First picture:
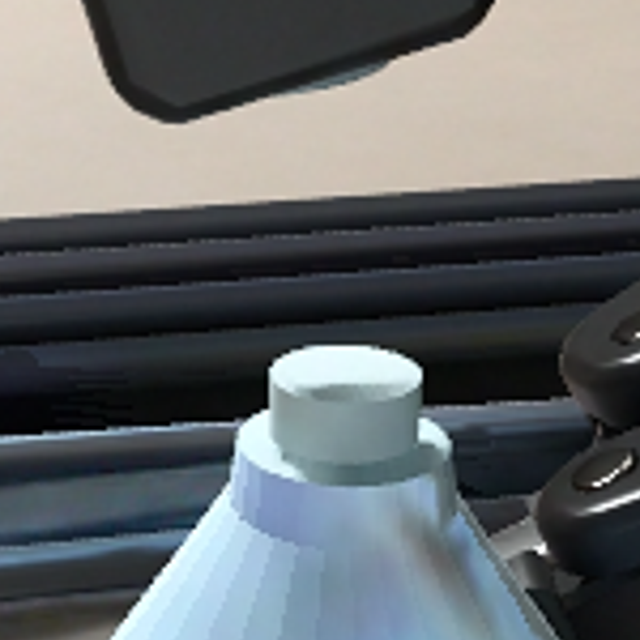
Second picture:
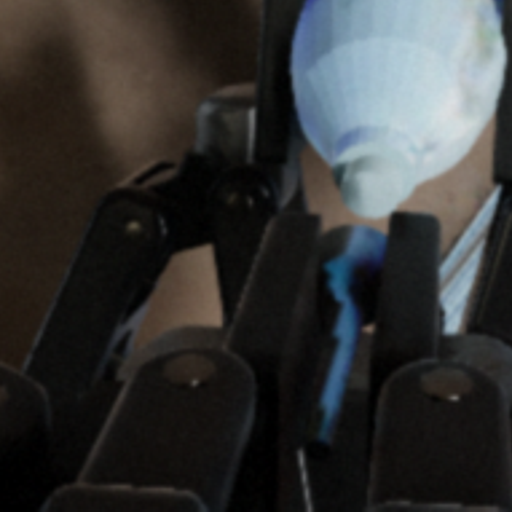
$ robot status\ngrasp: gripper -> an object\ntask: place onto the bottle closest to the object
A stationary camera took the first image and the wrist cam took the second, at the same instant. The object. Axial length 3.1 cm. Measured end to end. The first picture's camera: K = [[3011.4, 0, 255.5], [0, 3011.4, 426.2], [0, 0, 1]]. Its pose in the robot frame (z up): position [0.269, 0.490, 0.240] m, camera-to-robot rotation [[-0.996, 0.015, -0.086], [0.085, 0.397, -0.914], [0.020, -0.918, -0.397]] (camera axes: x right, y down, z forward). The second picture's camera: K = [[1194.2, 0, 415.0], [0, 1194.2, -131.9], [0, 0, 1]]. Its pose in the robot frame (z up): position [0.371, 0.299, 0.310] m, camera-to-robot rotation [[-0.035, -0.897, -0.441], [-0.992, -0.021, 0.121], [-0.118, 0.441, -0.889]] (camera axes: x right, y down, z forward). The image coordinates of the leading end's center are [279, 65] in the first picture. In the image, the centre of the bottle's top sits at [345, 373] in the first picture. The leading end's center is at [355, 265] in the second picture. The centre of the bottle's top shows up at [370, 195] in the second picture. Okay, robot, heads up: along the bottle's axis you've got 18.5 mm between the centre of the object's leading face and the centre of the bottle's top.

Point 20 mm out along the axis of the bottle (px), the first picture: [357, 45]
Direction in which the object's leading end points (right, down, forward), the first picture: [0.11, 0.92, 0.37]
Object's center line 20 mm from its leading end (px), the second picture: [332, 372]
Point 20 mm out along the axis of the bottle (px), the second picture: [347, 296]
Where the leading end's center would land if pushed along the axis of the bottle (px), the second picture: [375, 173]
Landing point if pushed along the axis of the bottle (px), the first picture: [272, 367]

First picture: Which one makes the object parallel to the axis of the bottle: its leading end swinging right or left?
Left

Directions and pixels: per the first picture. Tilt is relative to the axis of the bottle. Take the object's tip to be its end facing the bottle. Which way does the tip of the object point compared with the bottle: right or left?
Right

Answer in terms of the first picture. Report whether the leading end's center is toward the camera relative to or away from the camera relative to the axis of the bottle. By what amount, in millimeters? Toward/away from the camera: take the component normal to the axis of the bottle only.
0.6 mm away

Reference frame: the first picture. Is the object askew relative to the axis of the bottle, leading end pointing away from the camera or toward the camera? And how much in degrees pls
1 degree toward
